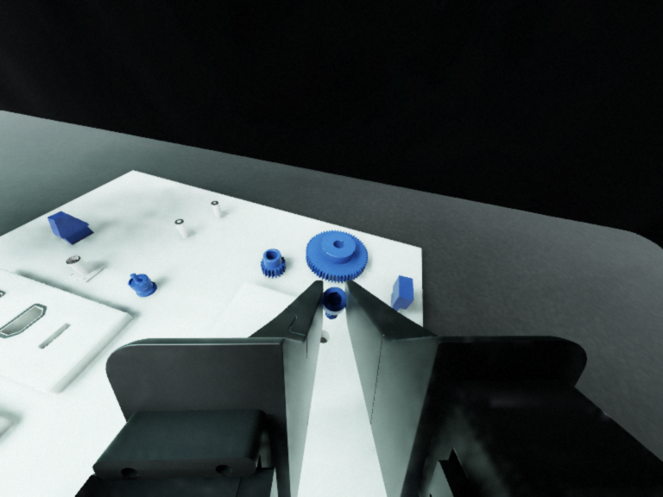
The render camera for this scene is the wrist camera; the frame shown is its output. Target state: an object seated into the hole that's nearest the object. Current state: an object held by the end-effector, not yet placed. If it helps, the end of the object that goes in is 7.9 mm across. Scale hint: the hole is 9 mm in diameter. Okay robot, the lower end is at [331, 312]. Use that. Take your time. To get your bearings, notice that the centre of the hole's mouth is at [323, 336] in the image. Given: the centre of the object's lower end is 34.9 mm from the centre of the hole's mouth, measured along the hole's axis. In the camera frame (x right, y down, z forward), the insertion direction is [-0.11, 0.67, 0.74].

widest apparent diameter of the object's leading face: 14 px
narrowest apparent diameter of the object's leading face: 13 px
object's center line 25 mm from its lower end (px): [334, 300]
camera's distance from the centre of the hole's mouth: 16.4 cm
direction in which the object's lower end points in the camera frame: [-0.05, 0.50, 0.86]
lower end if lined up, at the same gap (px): [328, 314]
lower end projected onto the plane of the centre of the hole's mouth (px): [326, 334]

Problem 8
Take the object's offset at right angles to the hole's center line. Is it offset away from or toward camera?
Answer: Away

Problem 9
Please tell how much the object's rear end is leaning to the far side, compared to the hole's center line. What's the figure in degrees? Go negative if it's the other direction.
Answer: -13

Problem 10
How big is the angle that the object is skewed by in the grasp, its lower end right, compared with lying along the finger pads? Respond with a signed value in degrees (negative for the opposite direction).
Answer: 0

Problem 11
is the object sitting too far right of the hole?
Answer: yes

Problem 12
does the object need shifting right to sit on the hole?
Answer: no
